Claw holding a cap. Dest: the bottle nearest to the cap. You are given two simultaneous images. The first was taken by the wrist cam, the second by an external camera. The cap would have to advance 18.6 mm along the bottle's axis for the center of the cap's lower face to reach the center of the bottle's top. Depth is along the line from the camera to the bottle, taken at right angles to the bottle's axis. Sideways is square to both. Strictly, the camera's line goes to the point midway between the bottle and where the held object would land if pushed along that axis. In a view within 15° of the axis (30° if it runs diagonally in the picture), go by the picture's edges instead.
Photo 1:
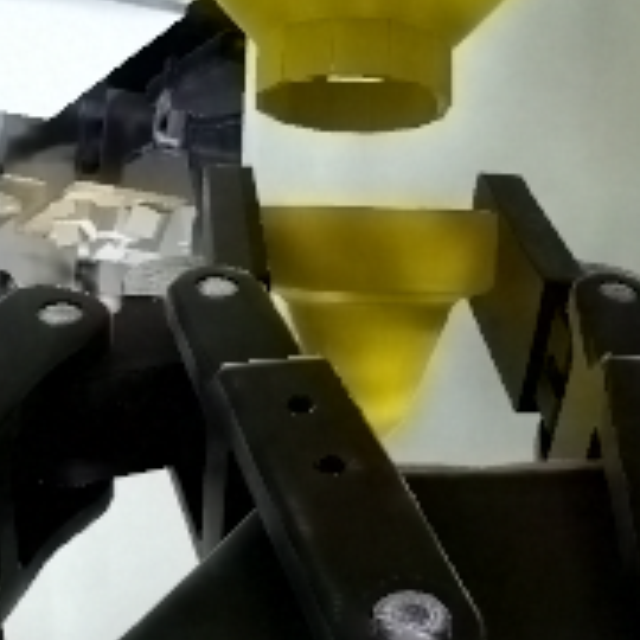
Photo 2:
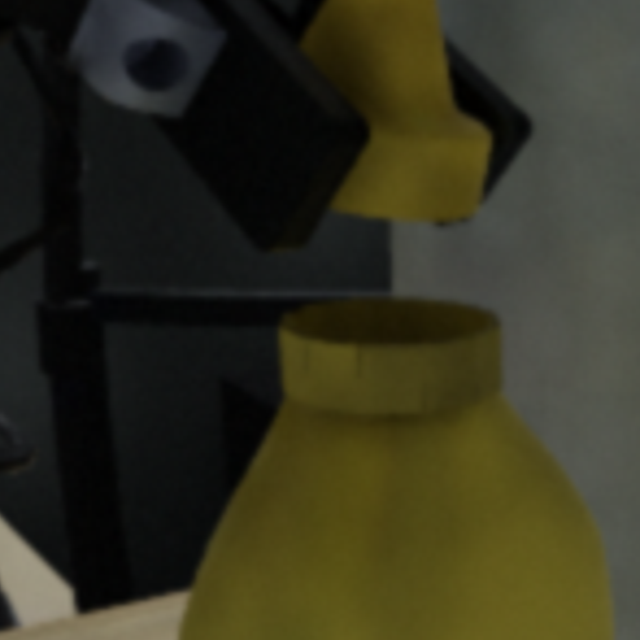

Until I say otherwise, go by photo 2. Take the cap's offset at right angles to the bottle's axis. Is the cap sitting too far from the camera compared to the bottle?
Yes

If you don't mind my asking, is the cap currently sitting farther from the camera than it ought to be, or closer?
farther

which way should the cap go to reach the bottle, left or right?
right

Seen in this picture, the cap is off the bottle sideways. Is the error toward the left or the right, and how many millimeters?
Toward the left, 5.1 mm

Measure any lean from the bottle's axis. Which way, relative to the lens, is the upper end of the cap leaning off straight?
Toward the lens

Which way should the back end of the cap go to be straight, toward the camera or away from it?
Away from the camera, by 5°.

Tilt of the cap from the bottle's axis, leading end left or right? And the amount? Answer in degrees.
Left, 10 deg

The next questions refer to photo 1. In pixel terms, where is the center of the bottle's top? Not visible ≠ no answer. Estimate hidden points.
[352, 106]

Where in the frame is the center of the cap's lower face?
[371, 209]

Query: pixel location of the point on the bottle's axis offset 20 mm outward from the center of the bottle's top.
[349, 227]

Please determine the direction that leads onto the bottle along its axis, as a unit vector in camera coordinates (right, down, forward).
[0.05, -0.98, 0.18]

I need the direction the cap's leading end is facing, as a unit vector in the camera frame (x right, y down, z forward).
[0.03, -1.00, -0.01]

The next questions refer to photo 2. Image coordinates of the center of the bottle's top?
[390, 319]

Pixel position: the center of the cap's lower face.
[352, 184]

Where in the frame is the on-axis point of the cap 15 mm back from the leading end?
[369, 83]

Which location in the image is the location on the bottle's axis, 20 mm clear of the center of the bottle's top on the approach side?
[387, 180]

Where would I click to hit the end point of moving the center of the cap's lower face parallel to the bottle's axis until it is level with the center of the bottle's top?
[355, 311]

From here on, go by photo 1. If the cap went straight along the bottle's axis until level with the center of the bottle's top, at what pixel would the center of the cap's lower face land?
[373, 92]

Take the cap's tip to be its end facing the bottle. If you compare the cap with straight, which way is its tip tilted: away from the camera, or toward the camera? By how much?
Toward the camera, 11 degrees

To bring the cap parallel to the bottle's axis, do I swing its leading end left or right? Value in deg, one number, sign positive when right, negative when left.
0
